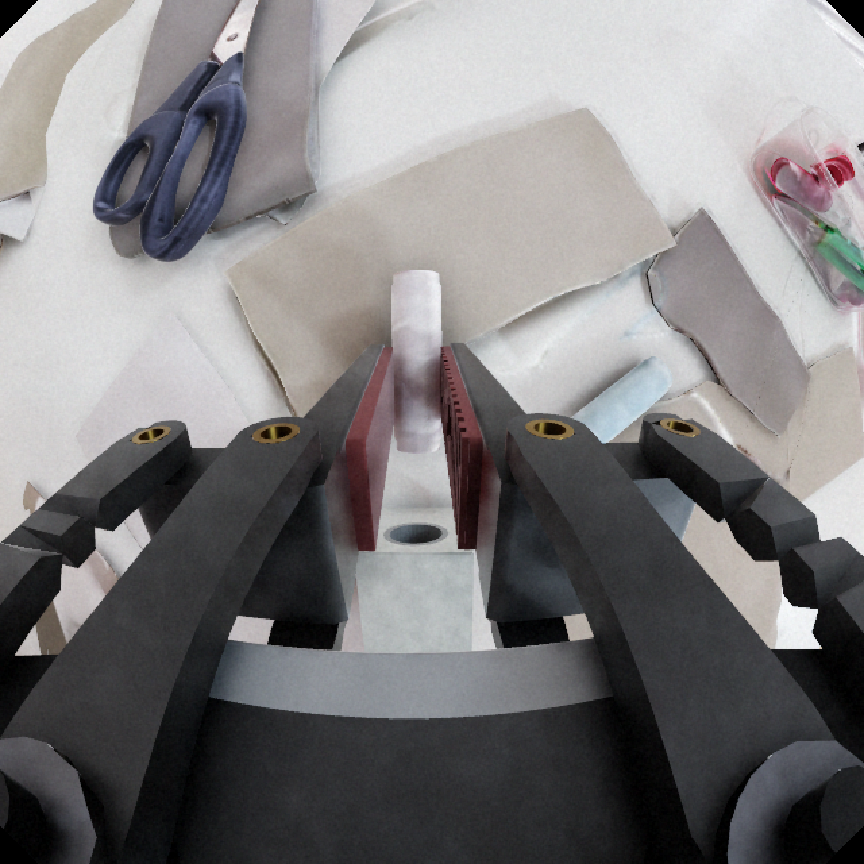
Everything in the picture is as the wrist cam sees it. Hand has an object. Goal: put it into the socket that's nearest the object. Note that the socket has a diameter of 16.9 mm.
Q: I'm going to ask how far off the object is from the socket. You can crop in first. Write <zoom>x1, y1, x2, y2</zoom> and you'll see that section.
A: <zoom>230, 300, 640, 710</zoom>
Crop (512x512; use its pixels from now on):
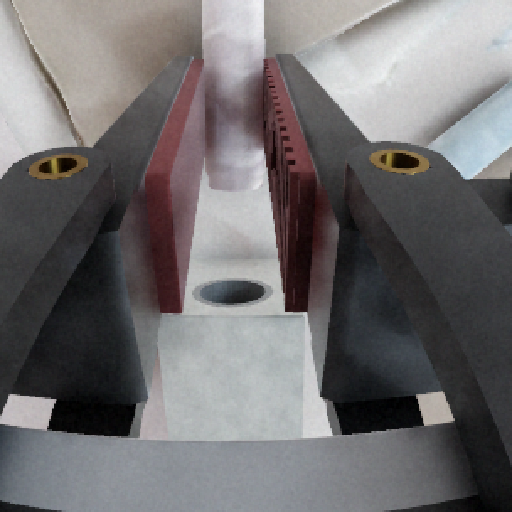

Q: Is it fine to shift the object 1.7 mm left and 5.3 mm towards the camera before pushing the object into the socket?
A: No. Tilt the object's back end 4° away from the camera, pivoting on its leading end. Then make that move, and guide it straight in.
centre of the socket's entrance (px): x=232, y=291
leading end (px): x=235, y=185
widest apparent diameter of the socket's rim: 66 px
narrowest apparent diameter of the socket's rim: 24 px
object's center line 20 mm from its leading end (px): x=234, y=106
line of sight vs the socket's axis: 69°
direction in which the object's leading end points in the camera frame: [0.01, 0.98, 0.19]
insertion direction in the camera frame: [0.02, 0.99, 0.12]
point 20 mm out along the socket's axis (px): x=229, y=215
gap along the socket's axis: 26.7 mm
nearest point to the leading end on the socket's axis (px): x=229, y=189
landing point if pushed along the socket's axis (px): x=238, y=284
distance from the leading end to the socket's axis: 5.5 mm
